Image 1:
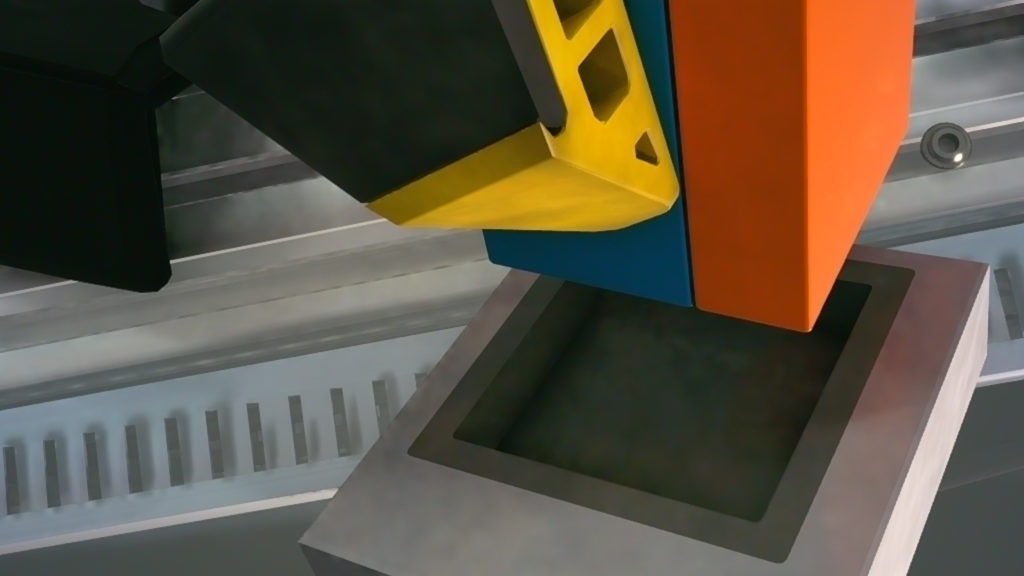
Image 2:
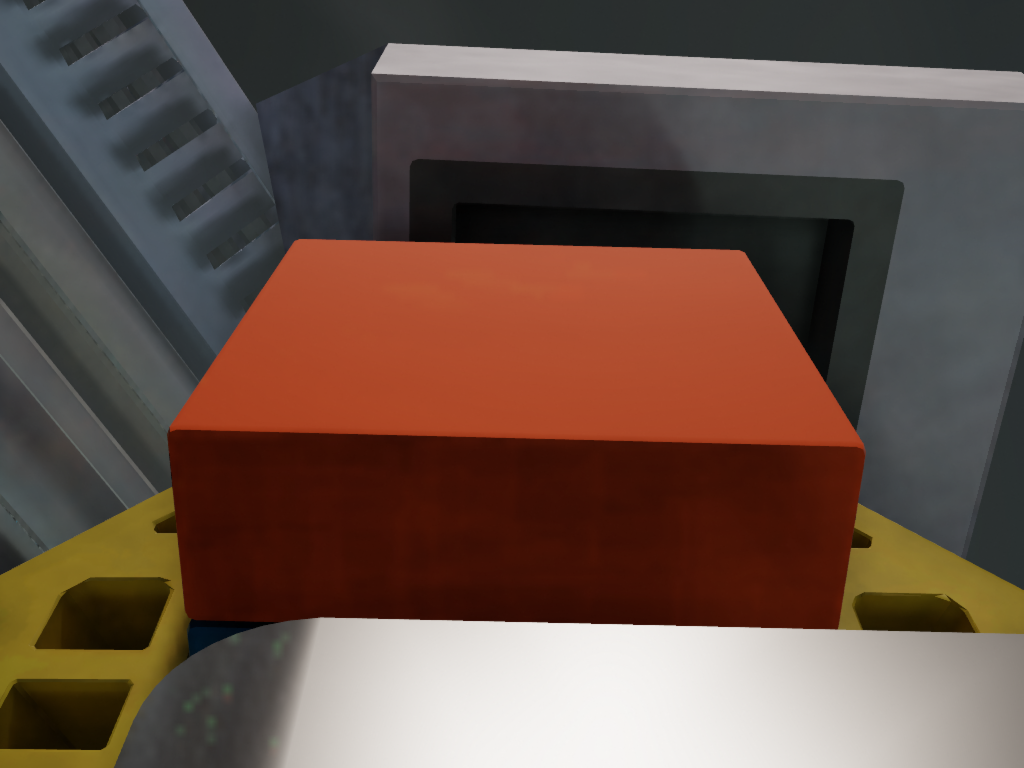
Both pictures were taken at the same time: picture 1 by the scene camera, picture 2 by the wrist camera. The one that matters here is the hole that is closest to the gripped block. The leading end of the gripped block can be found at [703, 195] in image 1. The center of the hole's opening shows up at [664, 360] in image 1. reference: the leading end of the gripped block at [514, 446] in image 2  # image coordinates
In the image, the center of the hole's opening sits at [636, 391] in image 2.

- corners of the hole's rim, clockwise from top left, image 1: [594, 239], [873, 285], [759, 523], [450, 437]
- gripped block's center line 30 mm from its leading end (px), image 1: [691, 42]
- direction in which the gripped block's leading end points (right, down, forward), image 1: [0.17, 0.75, 0.64]
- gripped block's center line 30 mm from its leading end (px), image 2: [511, 566]
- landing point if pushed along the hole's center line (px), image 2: [515, 370]
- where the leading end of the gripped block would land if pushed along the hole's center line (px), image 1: [718, 296]

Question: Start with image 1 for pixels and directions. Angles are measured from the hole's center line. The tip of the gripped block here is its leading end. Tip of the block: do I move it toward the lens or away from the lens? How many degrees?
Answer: Toward the lens, 1.5°

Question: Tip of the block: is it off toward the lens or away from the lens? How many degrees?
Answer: Away from the lens, 1.5°

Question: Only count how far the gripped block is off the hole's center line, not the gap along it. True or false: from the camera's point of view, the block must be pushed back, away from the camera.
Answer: False

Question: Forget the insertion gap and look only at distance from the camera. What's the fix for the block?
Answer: Move it toward the camera.

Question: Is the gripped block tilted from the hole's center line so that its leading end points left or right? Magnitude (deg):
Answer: left, 3.3°

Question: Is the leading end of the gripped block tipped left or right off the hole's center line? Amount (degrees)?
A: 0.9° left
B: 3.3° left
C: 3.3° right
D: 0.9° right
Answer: B

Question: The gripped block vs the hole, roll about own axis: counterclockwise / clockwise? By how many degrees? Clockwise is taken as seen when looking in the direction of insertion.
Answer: counterclockwise, 1.2°

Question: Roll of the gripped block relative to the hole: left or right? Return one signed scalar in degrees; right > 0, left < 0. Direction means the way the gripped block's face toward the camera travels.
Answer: 1.2

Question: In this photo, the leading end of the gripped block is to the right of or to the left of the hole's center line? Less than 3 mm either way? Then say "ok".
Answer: right

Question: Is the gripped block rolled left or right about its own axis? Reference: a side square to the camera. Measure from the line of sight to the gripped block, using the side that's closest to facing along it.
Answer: left
